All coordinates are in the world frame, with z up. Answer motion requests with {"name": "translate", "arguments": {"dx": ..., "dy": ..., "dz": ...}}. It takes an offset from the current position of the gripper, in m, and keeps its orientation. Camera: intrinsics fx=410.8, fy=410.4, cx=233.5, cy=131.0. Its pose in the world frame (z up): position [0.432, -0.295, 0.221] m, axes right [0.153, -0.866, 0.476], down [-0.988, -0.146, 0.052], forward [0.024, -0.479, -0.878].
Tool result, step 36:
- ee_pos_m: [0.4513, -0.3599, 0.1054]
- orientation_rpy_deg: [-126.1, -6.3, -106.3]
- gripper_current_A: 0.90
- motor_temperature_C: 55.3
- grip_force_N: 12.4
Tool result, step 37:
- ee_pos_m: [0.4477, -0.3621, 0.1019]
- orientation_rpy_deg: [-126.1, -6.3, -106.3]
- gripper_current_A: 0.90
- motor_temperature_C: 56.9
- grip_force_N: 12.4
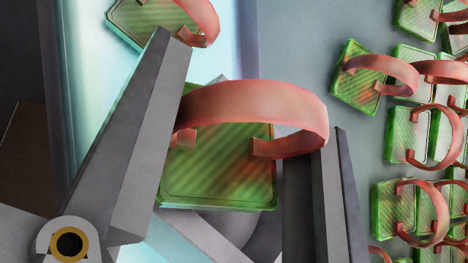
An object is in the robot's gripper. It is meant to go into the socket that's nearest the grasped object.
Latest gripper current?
0.90 A

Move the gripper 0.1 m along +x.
{"name": "translate", "arguments": {"dx": 0.1000, "dy": 0.0000, "dz": 0.0000}}
